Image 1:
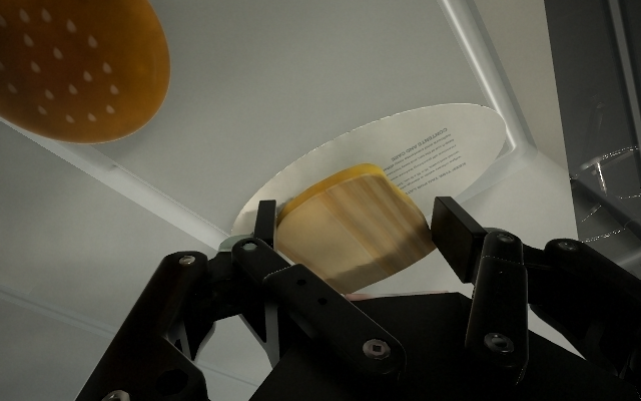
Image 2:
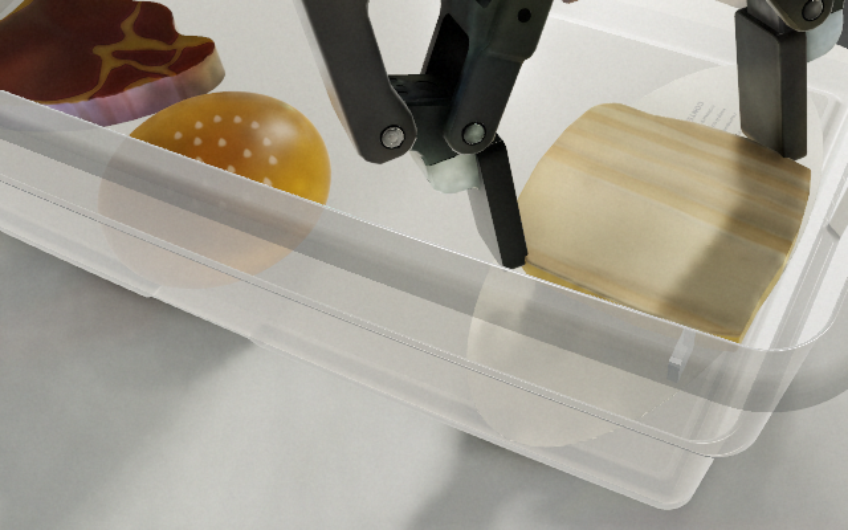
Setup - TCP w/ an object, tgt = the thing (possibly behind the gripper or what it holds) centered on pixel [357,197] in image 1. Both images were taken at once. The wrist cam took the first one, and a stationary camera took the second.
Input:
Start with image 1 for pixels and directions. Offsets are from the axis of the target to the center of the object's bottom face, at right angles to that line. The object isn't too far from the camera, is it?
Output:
Yes, it is.
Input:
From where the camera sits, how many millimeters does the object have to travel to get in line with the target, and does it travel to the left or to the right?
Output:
5.5 mm, to the right
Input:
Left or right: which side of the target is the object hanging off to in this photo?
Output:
left
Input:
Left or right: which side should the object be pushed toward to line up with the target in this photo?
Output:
right
